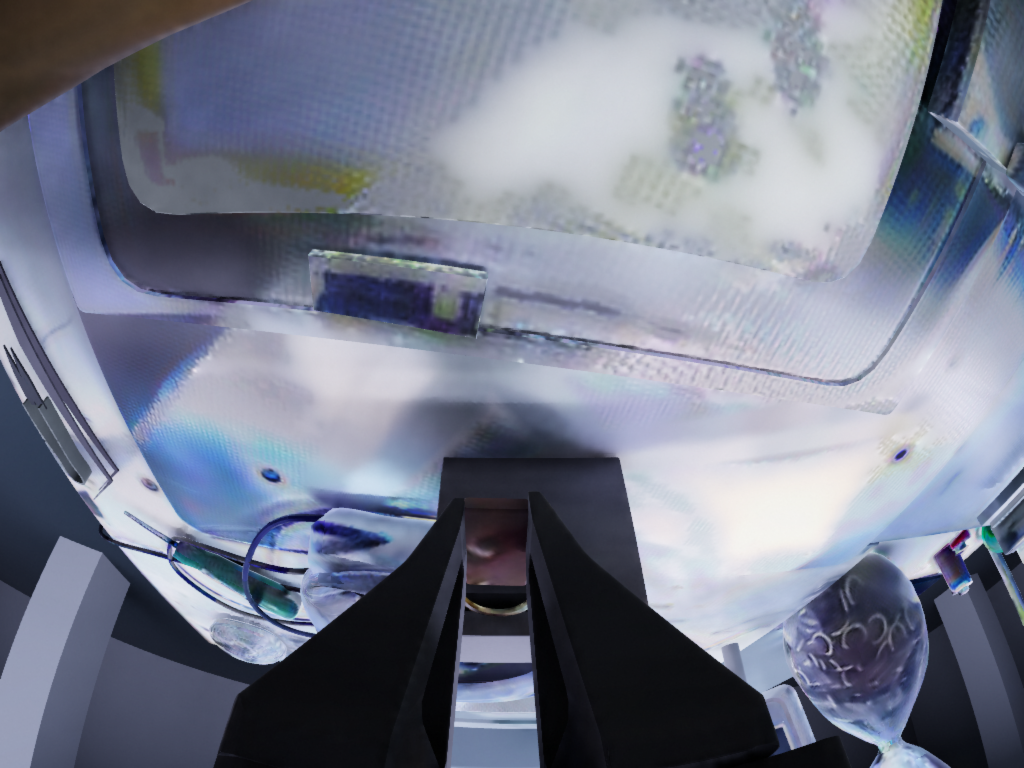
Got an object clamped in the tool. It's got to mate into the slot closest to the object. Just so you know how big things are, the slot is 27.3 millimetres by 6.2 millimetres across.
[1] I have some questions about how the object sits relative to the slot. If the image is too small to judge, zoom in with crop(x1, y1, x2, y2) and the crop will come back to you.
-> crop(380, 450, 590, 660)
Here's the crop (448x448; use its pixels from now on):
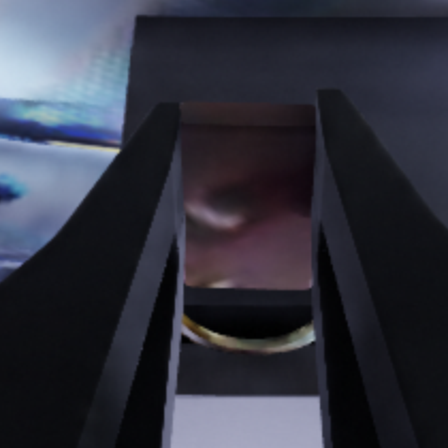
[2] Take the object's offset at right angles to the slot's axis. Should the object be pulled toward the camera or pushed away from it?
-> pushed
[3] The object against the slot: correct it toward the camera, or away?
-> away
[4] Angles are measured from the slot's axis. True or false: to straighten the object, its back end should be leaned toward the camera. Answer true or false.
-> true
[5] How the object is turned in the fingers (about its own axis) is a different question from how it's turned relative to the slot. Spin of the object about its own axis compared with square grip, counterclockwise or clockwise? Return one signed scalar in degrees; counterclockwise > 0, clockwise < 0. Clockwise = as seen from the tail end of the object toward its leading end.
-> -1.5
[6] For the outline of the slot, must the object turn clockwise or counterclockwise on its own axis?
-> counterclockwise
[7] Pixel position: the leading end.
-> x=249, y=352
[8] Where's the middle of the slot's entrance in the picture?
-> x=248, y=325
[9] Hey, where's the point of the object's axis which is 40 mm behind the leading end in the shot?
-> x=247, y=157
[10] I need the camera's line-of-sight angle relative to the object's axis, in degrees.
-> 33.4°
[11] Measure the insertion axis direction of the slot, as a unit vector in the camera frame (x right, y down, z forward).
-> [-0.02, 0.76, 0.65]
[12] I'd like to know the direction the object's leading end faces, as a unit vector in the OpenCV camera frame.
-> [-0.02, 0.88, 0.48]
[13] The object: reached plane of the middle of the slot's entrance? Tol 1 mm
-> yes
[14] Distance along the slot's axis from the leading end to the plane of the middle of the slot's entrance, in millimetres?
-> 0.3 mm
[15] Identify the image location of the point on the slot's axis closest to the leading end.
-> x=248, y=324
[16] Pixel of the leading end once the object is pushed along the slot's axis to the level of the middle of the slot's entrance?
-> x=249, y=352
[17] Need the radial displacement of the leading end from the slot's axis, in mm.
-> 4.4 mm
